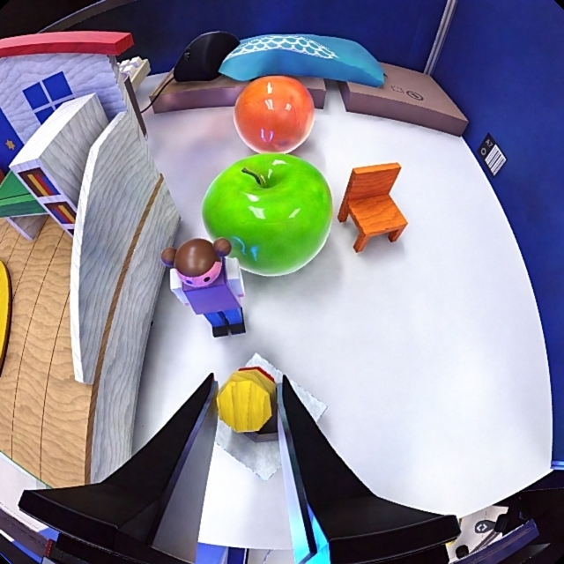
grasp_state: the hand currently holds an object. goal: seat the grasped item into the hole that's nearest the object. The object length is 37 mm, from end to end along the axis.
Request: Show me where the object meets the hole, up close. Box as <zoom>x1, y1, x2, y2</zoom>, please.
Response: <zoom>170, 310, 330, 470</zoom>
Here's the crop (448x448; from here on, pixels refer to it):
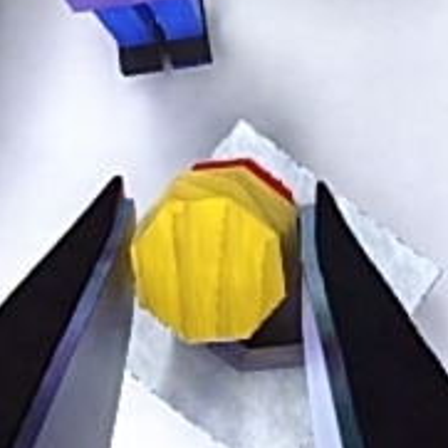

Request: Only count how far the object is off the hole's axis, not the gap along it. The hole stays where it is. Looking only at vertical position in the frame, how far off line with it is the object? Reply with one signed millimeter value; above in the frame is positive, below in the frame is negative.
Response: +12 mm

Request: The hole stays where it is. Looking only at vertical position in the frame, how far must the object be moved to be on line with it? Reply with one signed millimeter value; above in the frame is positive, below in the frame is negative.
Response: -12 mm

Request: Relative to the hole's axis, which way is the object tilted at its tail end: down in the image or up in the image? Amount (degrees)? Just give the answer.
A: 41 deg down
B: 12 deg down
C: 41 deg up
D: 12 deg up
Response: B
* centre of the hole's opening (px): (265, 286)
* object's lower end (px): (232, 220)
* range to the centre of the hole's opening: 13.5 cm
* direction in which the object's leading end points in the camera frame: [-0.03, 0.22, 0.98]
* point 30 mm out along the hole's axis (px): (258, 299)

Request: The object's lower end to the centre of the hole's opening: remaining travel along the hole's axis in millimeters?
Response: Unclear when looking along the axis: roughly 0 to 10 mm. A look from the side would help.
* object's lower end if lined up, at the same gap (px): (264, 288)
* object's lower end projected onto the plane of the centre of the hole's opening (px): (234, 221)
